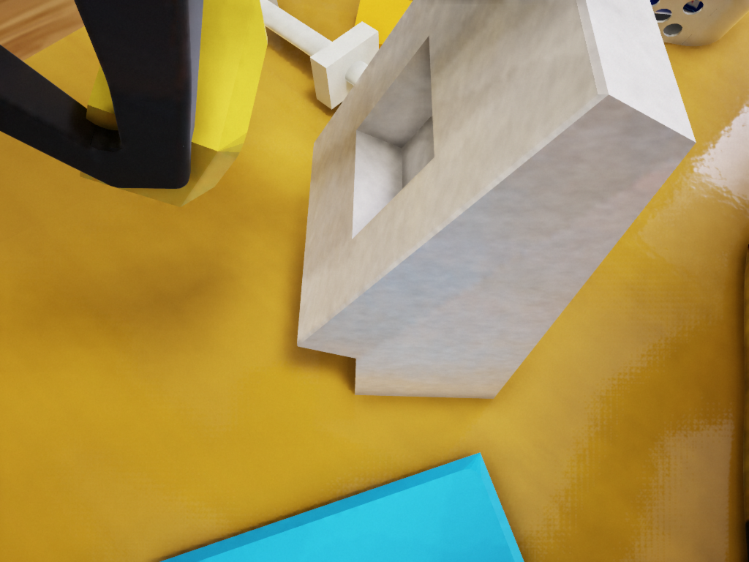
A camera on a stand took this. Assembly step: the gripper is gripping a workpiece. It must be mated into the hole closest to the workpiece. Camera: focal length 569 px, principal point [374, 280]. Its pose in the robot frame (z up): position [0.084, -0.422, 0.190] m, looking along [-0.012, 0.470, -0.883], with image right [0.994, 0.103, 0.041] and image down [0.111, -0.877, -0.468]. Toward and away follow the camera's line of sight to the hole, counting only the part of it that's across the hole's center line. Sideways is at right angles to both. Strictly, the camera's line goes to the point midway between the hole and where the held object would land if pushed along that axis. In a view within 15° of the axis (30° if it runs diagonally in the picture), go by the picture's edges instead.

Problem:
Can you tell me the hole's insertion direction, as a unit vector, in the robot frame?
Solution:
[0.89, 0.08, -0.46]
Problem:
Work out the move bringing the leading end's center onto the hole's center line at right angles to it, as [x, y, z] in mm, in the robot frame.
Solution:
[-1.0, 9.5, -0.2]
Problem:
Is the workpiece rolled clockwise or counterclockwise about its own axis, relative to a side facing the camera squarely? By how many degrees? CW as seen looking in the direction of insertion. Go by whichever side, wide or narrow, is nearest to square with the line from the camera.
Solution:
29° counterclockwise
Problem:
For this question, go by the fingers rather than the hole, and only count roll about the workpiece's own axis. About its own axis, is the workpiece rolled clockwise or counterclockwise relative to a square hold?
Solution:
clockwise
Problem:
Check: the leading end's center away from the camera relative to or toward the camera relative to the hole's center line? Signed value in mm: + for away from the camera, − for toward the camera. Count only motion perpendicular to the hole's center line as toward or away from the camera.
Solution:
-7
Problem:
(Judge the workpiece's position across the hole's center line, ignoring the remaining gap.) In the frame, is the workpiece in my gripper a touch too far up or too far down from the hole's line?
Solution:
down
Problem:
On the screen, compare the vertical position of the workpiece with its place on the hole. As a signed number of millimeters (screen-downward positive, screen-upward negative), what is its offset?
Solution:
+7 mm
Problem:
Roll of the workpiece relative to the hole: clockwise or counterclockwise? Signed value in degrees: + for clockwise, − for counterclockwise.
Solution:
14
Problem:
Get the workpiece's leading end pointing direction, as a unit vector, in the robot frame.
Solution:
[0.88, 0.07, -0.47]
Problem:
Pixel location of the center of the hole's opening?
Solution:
[389, 141]
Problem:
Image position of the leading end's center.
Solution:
[238, 116]
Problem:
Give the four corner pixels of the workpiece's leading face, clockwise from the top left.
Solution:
[274, 20], [243, 153], [207, 199], [234, 88]
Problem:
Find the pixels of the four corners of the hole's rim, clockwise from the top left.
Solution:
[428, 35], [434, 157], [352, 239], [356, 130]
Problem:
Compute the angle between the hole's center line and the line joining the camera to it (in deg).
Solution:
68
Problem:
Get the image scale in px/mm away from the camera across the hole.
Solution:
1.6
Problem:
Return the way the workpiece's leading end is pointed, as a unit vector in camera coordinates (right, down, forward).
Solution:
[0.86, 0.25, 0.43]
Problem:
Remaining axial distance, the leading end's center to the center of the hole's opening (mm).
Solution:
35 mm
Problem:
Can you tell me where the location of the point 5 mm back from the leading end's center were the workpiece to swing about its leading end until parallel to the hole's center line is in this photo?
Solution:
[213, 107]
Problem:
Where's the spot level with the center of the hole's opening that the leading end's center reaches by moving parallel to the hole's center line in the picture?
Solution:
[389, 173]
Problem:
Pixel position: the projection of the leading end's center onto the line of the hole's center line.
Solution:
[243, 82]
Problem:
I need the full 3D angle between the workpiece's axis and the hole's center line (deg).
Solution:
1
